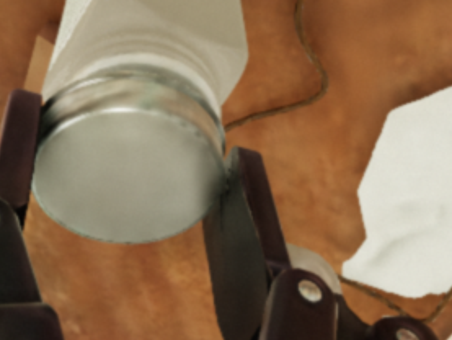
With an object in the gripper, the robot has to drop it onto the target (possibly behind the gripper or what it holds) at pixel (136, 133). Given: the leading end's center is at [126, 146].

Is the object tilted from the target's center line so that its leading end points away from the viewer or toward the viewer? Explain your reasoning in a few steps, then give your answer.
If it were straight, the object would be seen about 37° from end-on
It's seen about 43° from end-on
Its back end leans 43 - 37 = 6° away from the viewer, so its leading end points toward the viewer
Final answer: toward
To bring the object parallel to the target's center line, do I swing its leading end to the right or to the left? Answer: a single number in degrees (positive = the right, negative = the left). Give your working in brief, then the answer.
Leading end at [126, 146]
10 mm back along its center line: [126, 178]
If it were straight, that would be at [123, 174]
The difference has a component of 2.5 px to the right
At about 4.59 px/mm, that's 2.5 / 4.59 = 0.5 mm
Its back end leans asin(0.5 / 10) = 3° that way, so its leading end points to the left
Final answer: 3
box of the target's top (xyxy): [54, 62, 220, 197]
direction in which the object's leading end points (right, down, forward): [0.03, -0.62, 0.79]
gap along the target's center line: 5.9 mm
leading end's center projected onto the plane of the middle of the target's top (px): [128, 131]
